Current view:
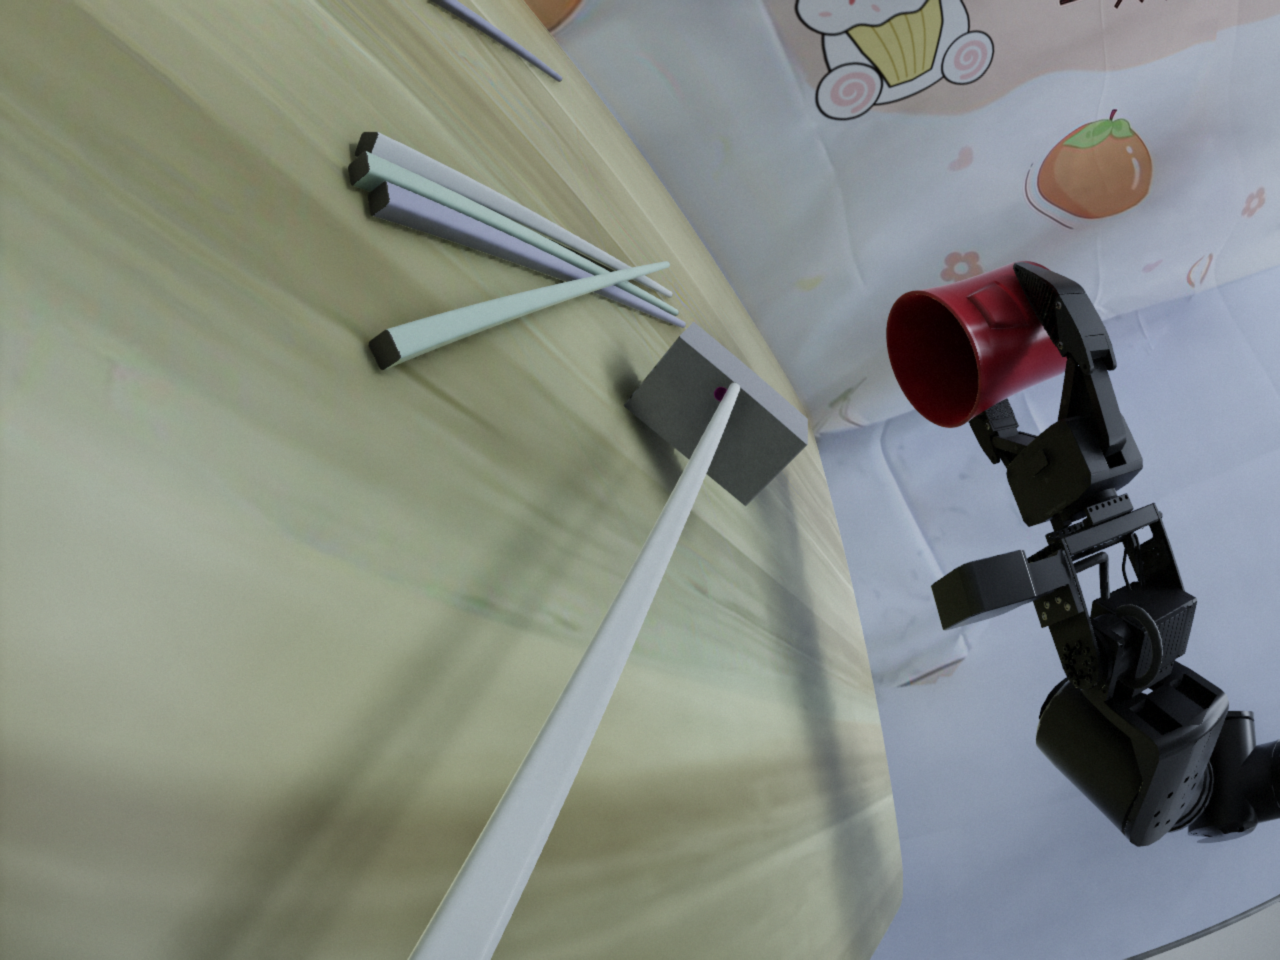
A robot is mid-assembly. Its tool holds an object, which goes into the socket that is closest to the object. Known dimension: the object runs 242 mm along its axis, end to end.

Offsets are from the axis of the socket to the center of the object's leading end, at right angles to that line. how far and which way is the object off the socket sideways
3.7 mm right

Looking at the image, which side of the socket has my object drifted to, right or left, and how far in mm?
Right, 3.7 mm

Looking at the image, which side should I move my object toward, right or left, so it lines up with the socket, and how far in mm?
Left, 3.7 mm

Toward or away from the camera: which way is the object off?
Toward the camera
